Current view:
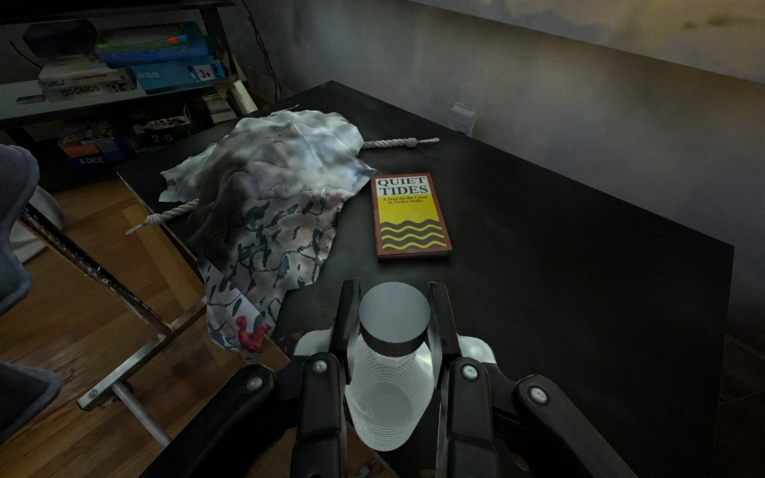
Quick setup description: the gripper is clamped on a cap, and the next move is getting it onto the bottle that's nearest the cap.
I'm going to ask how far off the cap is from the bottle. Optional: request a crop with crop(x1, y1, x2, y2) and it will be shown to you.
crop(330, 270, 450, 390)
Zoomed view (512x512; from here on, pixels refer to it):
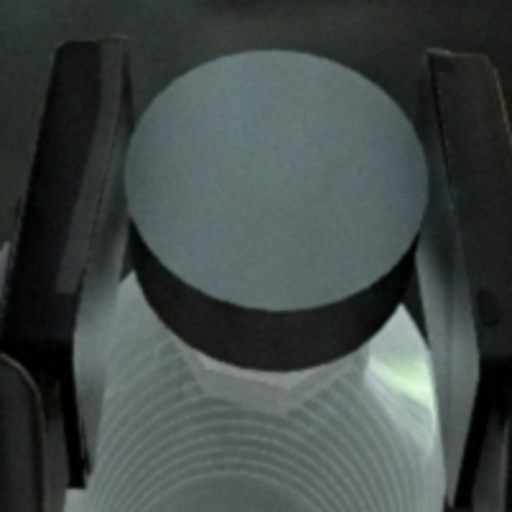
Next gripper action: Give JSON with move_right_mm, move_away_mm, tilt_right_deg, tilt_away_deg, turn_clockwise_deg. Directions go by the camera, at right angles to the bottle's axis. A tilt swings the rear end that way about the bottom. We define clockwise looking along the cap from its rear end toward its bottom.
{"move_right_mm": 0.2, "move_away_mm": 3.8, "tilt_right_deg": 2, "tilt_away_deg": -6, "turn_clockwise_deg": 0}
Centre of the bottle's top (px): (268, 282)
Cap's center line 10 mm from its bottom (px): (275, 180)
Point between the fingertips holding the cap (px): (276, 104)
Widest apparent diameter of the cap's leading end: 285 px
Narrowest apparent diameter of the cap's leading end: 252 px
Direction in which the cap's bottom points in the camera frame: [0.00, 0.73, 0.68]
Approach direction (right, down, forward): [-0.02, 0.65, 0.76]
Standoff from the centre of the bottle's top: 21.0 mm
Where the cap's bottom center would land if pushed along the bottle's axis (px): (263, 313)
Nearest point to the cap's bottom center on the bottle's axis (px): (277, 201)
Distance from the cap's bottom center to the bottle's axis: 3.8 mm
